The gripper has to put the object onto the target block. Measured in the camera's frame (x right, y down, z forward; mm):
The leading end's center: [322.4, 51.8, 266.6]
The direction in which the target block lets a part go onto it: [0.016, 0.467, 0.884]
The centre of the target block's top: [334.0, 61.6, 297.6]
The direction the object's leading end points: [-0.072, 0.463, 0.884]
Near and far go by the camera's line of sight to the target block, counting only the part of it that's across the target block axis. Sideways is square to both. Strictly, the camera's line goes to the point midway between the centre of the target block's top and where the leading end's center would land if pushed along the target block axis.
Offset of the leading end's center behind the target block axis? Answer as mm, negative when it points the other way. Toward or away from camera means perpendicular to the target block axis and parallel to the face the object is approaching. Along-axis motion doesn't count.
-12
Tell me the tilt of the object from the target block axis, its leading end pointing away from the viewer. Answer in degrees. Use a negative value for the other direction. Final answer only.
-5
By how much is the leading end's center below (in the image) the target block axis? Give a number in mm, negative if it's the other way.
+3
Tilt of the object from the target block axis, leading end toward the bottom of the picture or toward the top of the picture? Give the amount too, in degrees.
1° up
